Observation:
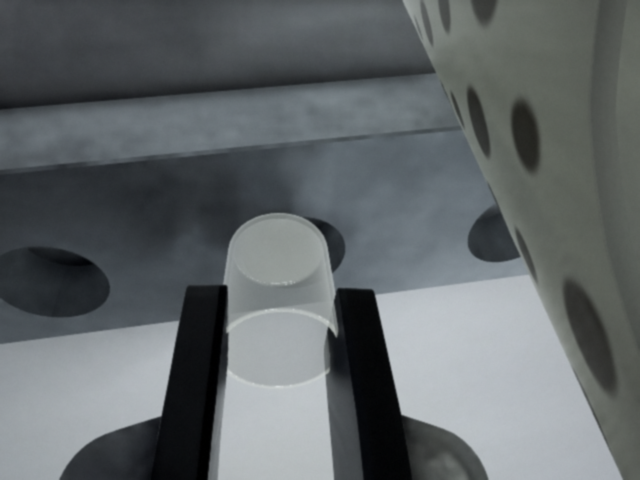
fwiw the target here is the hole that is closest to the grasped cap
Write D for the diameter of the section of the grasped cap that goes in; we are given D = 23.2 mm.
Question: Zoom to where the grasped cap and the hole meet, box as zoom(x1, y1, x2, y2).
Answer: zoom(110, 160, 430, 480)
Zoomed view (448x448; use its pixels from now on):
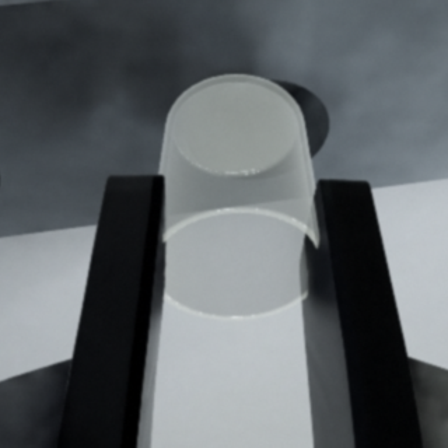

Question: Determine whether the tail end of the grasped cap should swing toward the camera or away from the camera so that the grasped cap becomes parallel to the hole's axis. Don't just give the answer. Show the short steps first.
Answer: If it were straight, the grasped cap would be seen about 46° from end-on
It's seen about 40° from end-on
Its tail end leans 46 - 40 = 6° toward the camera, so its leading end points away from the camera
Final answer: away

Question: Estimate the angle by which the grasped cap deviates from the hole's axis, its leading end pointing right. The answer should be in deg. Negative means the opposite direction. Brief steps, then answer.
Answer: Leading end at [235, 127]
20 mm back along its center line: [237, 218]
If it were straight, that would be at [248, 225]
The difference has a component of 9.5 px left
At about 7.05 px/mm, that's 9.5 / 7.05 = 1.3 mm
Its tail end leans asin(1.3 / 20) = 4° that way, so its leading end points right
Final answer: 4

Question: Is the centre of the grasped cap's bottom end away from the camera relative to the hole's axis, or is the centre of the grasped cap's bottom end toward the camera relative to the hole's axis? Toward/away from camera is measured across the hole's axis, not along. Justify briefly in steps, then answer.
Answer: Leading end at [235, 127], hole at [259, 133]
Gap along the axis ≈ 2.0 mm
Pushed straight in, it lands at [234, 118]
Its miss has a component of 18.2 px toward the camera
Scale that way ≈ 4.1 px/mm
Offset = 18.2 / 4.1 = 4.4 mm
Final answer: toward
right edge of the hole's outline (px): [329, 123]
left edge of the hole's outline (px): [187, 144]
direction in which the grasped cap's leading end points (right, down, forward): [-0.08, -0.63, 0.77]
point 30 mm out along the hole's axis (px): [283, 286]
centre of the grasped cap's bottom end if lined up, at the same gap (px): [260, 141]
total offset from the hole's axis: 5.8 mm
